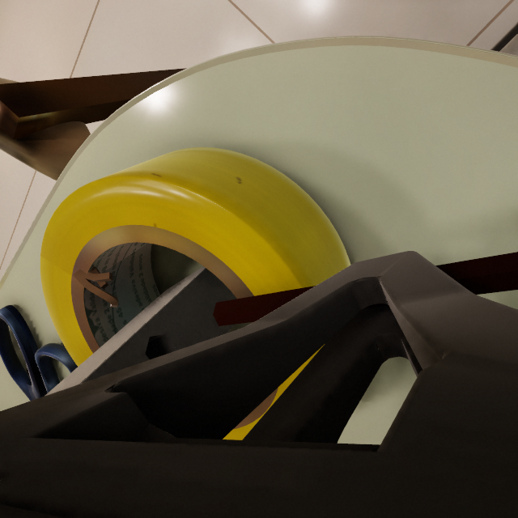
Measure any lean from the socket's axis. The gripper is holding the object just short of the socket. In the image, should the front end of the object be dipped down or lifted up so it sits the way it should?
down

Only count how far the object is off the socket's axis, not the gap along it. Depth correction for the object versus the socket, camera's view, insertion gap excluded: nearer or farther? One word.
farther

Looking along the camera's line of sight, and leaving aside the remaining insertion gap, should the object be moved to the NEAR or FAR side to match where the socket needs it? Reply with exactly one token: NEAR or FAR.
FAR

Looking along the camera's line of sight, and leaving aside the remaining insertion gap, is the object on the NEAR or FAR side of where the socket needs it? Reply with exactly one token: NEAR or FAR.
NEAR

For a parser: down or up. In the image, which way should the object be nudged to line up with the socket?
down

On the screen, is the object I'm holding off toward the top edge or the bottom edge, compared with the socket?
top

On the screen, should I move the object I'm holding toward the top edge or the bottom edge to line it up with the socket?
bottom
